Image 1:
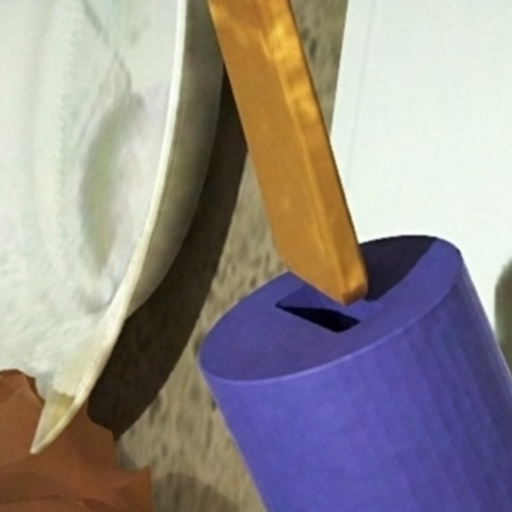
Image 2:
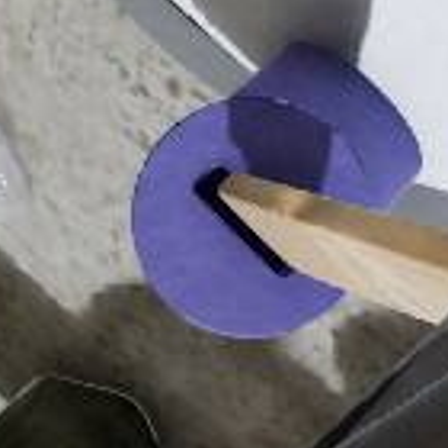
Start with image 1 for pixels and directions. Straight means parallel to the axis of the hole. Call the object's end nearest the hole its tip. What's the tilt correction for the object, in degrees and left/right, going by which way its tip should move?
7° right
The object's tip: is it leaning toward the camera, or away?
away
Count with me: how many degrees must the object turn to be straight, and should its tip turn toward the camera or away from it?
9 degrees, toward the camera.
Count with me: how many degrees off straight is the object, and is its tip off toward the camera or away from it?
9 degrees, away from the camera.
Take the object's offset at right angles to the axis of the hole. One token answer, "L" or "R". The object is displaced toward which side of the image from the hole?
R
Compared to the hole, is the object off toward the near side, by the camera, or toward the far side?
Toward the near side, 1 mm.
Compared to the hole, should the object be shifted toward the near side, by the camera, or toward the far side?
Toward the far side, 1 mm.
